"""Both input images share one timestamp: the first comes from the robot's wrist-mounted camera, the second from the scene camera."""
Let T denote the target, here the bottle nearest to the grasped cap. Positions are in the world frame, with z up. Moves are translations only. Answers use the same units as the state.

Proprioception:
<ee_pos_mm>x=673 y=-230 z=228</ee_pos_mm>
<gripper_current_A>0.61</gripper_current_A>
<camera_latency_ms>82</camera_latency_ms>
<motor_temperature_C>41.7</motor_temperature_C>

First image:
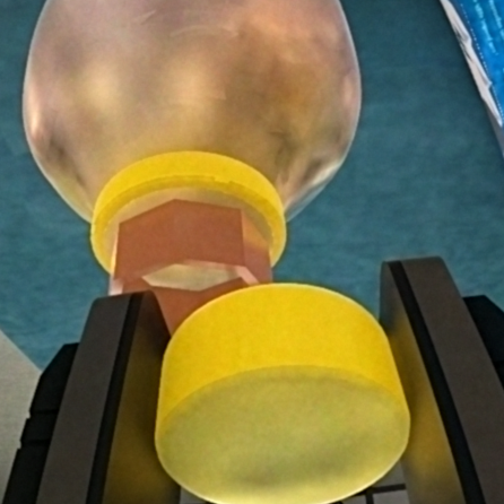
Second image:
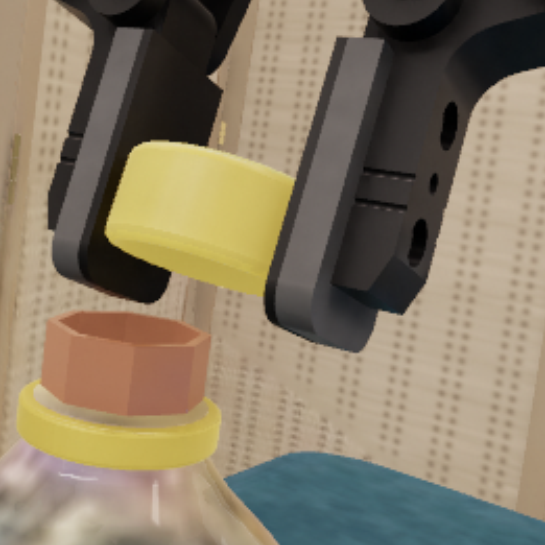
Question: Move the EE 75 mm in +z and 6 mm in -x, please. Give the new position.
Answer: x=667 y=-230 z=303

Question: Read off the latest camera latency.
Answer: 82 ms
